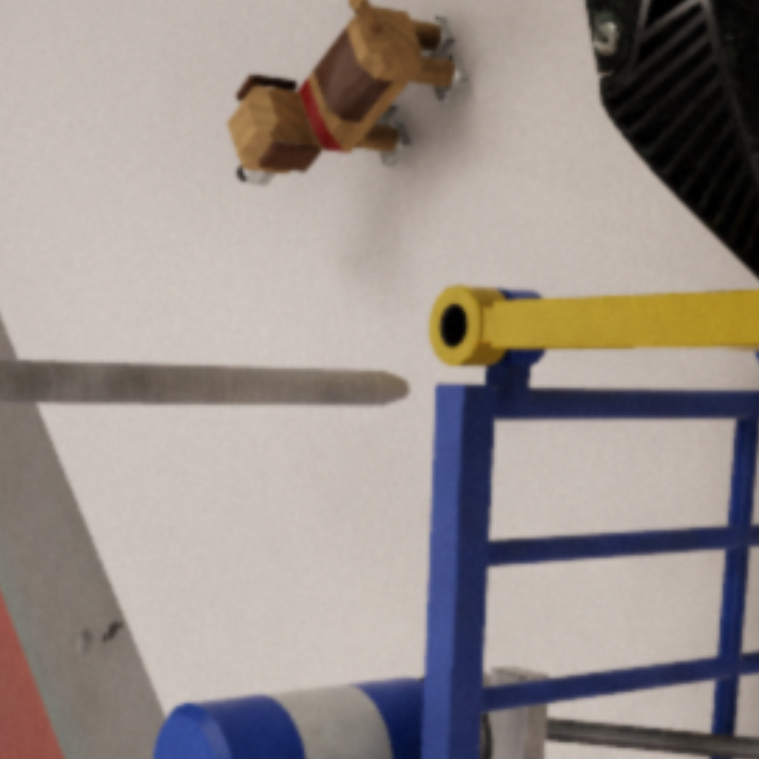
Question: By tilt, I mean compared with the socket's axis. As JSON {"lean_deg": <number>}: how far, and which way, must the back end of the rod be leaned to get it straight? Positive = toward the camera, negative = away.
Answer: {"lean_deg": -6}

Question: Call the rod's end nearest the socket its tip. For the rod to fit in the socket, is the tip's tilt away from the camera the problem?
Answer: Yes

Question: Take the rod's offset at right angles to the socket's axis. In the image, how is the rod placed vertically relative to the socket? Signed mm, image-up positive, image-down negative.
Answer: -10.9 mm

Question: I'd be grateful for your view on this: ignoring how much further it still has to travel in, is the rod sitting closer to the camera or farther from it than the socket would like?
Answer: closer
